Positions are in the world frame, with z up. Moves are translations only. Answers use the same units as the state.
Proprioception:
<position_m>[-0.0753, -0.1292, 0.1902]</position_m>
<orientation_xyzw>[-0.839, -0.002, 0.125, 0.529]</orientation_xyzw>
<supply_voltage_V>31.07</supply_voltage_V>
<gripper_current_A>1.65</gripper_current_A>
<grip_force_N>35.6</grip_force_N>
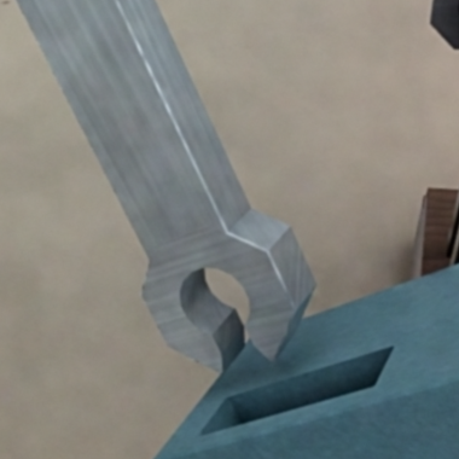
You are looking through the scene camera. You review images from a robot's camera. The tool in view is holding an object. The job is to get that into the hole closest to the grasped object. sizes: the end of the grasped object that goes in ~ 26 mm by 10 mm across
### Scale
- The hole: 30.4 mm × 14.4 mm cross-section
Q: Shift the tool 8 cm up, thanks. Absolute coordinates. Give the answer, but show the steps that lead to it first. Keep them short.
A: Now at [-0.0753, -0.1292, 0.1902]
Move by [0.0000, 0.0000, 0.0800]
x: -0.0753 + 0.0000 = -0.0753
y: -0.1292 + 0.0000 = -0.1292
z: 0.1902 + 0.0800 = 0.2702
Answer: [-0.0753, -0.1292, 0.2702]
